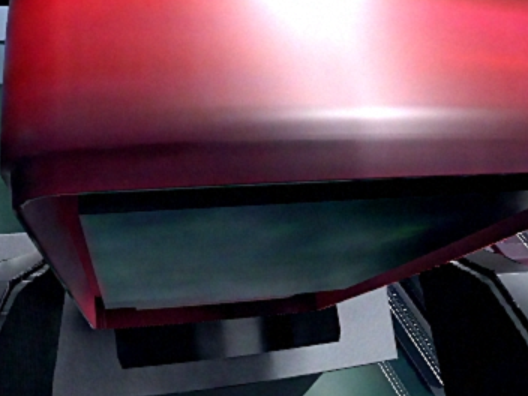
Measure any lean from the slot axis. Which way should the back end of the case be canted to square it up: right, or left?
It should be canted right.

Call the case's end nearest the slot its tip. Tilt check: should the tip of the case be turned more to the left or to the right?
left

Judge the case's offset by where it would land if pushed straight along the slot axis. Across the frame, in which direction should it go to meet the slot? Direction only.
right

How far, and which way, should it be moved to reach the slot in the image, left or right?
8.0 mm right

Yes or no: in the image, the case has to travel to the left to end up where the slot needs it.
No

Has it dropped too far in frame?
No

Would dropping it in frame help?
Yes
